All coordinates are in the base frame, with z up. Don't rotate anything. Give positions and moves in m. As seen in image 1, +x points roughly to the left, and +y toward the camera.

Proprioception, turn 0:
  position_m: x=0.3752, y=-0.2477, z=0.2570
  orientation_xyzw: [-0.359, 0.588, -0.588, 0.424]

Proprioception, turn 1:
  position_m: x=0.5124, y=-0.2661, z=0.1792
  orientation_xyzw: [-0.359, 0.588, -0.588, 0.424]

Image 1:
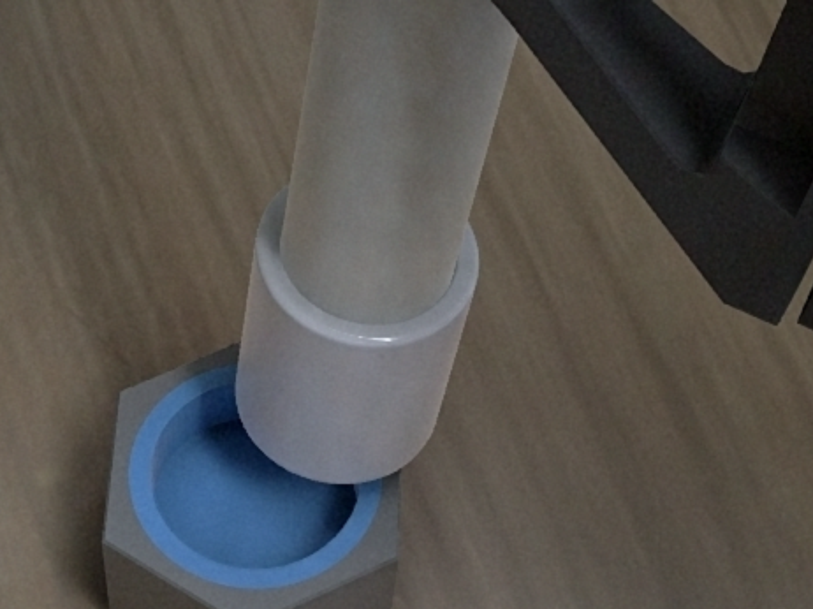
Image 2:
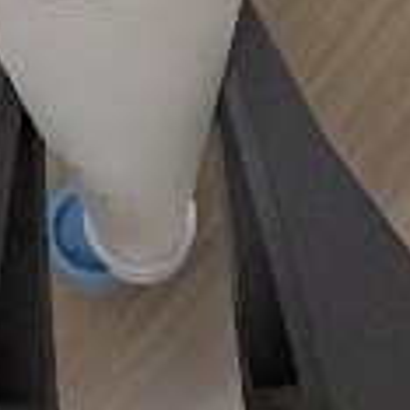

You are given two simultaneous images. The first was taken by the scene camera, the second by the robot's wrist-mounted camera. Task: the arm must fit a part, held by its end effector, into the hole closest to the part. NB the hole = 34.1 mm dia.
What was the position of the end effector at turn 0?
x=0.3752, y=-0.2477, z=0.2570
